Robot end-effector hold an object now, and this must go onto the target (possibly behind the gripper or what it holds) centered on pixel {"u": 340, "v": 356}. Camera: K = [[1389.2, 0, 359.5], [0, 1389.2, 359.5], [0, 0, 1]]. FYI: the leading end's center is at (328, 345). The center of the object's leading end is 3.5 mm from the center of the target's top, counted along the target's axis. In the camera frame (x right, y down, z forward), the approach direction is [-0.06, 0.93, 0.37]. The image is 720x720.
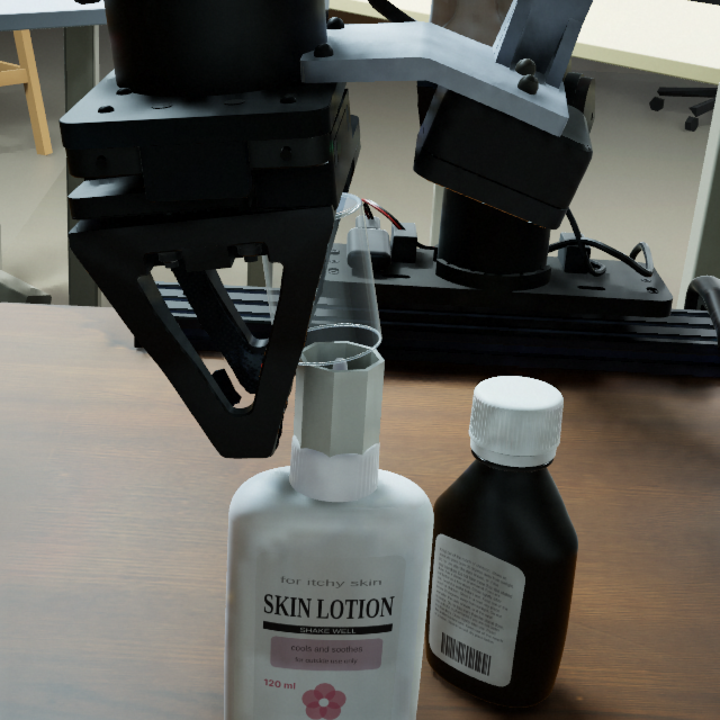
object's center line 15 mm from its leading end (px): (322, 296)
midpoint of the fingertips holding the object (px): (252, 416)
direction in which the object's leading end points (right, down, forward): [0.12, 0.92, 0.37]
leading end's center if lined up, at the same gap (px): (341, 345)
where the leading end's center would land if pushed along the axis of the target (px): (328, 356)
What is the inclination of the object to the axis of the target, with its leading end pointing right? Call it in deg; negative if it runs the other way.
10.4
